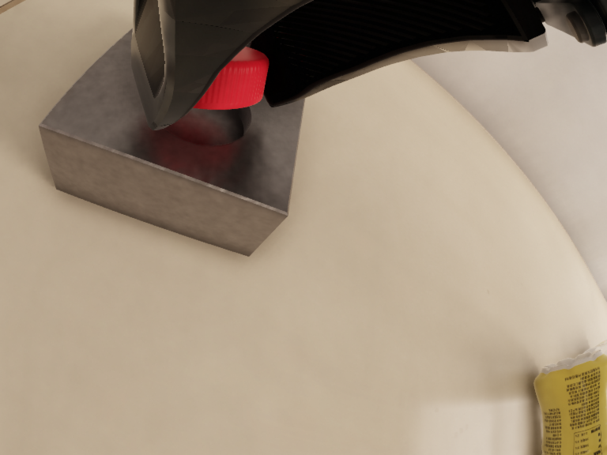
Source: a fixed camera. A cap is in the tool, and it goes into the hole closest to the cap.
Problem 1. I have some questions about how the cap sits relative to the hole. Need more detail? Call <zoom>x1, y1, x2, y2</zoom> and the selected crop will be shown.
<zoom>90, 0, 310, 220</zoom>
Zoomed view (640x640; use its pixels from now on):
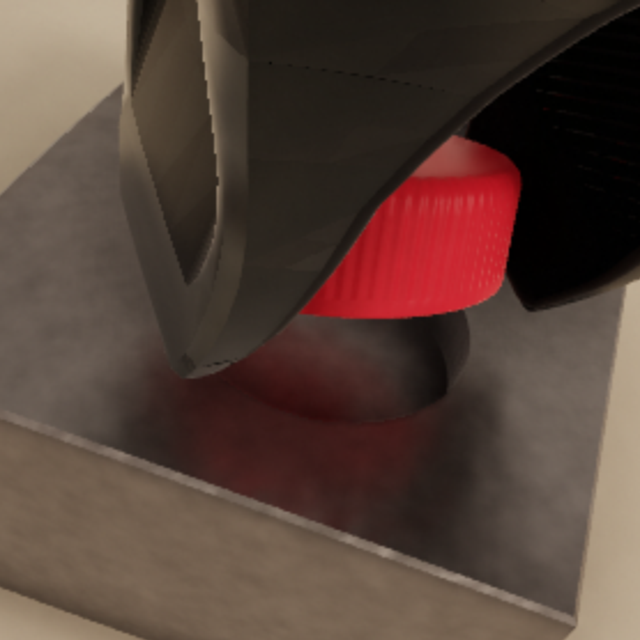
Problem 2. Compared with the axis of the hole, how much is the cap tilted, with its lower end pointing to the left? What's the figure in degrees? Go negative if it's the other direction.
-13
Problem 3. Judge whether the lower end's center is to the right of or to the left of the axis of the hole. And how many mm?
Left, 0.1 mm
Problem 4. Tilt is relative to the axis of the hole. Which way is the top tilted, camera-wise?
Away from the camera.
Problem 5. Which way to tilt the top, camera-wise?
Toward the camera.
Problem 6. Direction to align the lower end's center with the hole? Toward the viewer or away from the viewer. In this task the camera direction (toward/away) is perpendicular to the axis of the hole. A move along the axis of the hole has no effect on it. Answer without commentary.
Away
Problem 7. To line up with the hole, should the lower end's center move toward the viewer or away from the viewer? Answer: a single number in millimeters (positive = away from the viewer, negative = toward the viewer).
1.6
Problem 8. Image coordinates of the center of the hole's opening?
(329, 307)
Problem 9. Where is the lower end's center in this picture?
(345, 260)
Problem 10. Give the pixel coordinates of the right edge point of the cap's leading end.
(502, 278)
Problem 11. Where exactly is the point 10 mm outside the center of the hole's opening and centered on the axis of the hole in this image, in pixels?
(357, 234)
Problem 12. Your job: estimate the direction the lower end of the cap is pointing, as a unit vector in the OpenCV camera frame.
[-0.24, 0.72, 0.65]
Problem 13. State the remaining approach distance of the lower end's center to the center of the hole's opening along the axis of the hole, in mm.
7.8 mm
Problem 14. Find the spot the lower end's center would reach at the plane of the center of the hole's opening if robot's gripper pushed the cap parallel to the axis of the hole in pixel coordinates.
(325, 317)
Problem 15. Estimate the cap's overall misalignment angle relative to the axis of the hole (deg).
23 degrees
